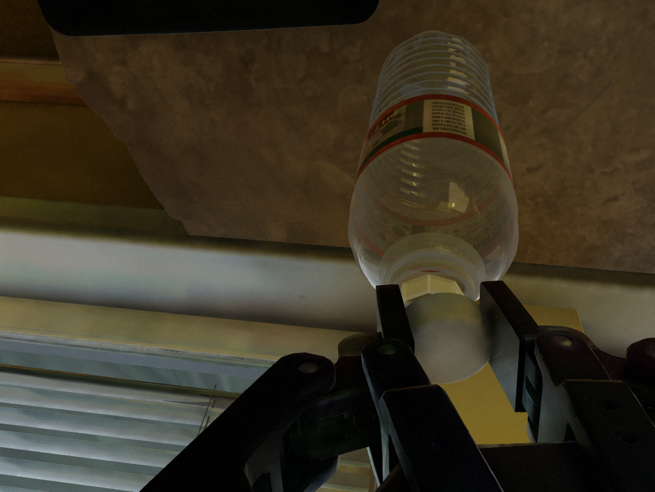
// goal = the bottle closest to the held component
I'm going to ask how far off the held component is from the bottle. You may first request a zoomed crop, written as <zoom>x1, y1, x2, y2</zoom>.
<zoom>360, 240, 540, 420</zoom>
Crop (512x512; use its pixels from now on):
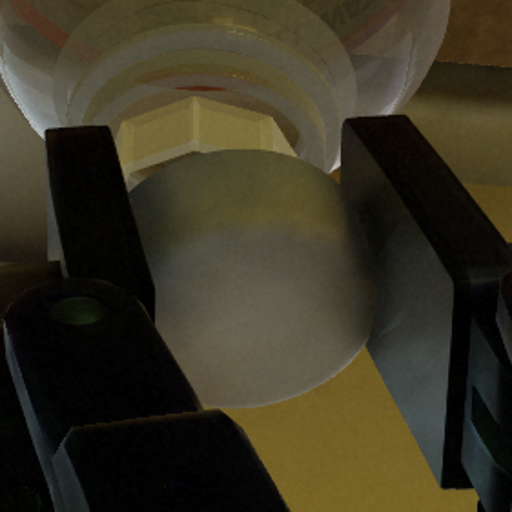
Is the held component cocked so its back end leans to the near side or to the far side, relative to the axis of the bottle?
Near side
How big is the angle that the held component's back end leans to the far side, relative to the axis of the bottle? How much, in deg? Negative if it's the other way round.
-5.2
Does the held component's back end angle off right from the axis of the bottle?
Yes
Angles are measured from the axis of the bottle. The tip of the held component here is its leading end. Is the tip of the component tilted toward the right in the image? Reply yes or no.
no
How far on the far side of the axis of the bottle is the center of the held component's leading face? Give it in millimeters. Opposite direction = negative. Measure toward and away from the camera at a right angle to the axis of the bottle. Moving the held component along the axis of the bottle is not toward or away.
-1
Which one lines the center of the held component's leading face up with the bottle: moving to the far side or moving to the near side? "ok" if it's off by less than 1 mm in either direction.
ok
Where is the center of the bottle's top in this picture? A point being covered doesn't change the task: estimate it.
[201, 217]
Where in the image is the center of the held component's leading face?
[228, 250]
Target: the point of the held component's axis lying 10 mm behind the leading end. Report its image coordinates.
[244, 315]
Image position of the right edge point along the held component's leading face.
[361, 240]
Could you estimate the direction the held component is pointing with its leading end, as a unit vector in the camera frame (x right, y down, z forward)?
[0.00, -0.54, 0.84]
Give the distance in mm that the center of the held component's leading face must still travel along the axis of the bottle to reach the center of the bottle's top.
5 mm
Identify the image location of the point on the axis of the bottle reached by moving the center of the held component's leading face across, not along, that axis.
[200, 253]
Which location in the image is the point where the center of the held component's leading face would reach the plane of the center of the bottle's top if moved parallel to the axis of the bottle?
[228, 214]
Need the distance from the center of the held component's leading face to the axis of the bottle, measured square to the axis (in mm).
3 mm
